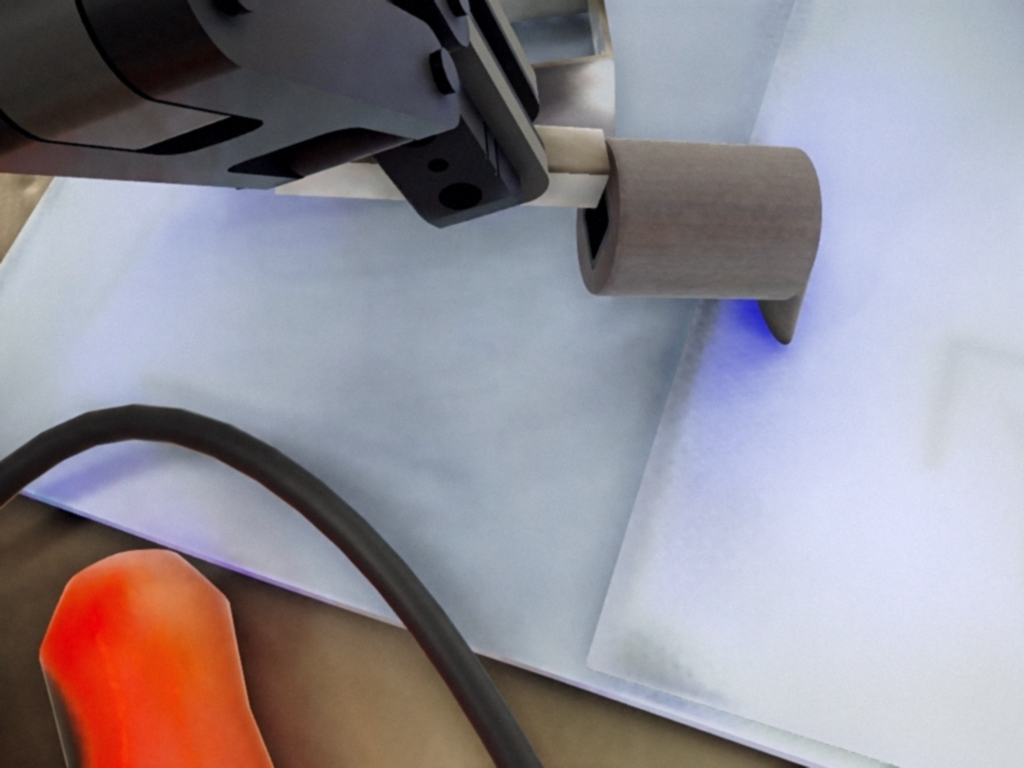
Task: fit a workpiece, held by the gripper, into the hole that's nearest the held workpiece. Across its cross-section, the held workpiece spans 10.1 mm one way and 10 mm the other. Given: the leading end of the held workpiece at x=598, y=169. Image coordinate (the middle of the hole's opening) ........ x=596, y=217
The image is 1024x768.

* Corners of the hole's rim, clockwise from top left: x=599, y=170, x=609, y=222, x=593, y=263, x=584, y=212
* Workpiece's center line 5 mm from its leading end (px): x=570, y=167
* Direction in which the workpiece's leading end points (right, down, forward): [0.98, 0.01, 0.22]
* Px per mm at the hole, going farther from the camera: 1.6
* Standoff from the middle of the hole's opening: 0.4 mm
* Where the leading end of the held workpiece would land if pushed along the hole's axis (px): x=601, y=169

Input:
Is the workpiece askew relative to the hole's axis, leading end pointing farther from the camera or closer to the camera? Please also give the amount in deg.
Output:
Farther, 1°

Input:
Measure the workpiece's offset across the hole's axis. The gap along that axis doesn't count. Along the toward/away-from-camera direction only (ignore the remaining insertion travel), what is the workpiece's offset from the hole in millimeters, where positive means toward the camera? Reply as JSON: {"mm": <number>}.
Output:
{"mm": 1.3}

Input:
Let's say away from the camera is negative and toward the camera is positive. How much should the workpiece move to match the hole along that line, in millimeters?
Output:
-1.3 mm

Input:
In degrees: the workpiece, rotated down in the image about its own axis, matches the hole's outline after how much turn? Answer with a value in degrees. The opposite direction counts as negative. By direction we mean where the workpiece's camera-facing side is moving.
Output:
0
